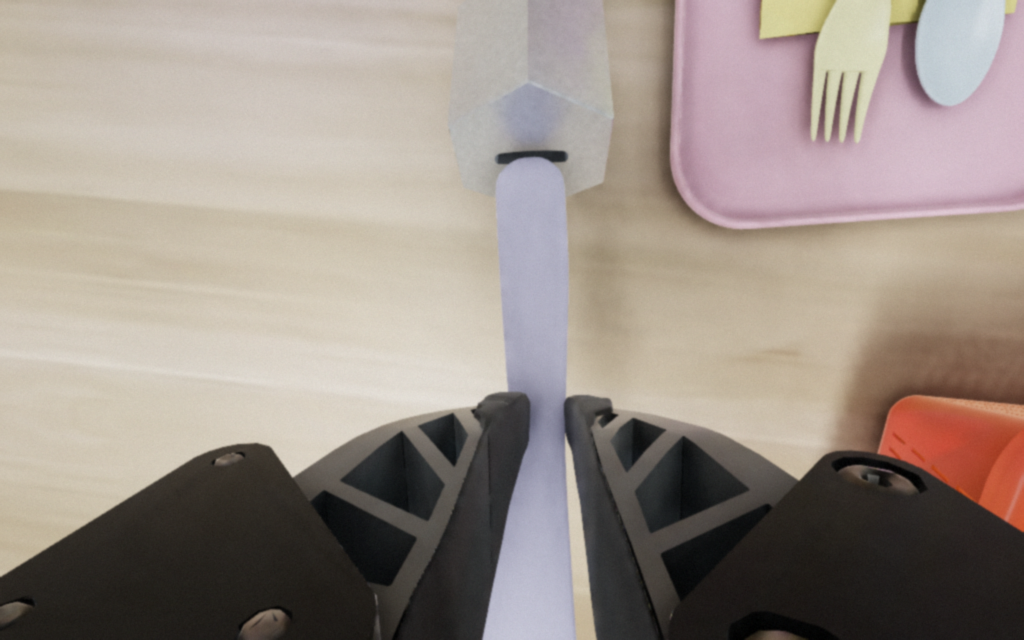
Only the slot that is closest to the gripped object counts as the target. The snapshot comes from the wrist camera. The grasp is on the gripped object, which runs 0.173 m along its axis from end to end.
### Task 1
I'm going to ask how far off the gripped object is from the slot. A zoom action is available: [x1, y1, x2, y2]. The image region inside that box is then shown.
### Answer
[390, 50, 670, 330]
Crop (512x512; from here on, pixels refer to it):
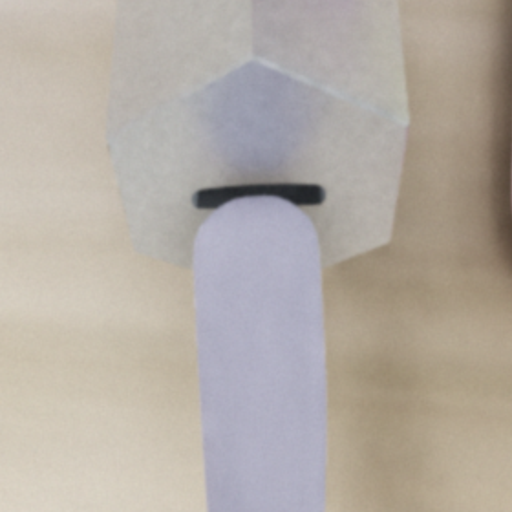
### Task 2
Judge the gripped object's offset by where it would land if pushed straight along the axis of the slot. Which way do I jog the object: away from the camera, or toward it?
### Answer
away
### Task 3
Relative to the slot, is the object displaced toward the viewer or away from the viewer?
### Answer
Toward the viewer
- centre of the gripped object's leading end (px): (257, 198)
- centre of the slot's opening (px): (258, 195)
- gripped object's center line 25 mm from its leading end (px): (257, 329)
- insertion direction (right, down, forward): [0.01, -0.92, 0.39]
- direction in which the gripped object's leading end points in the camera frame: [0.01, -0.92, 0.39]
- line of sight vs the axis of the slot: 48°
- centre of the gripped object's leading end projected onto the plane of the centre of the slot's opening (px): (257, 184)
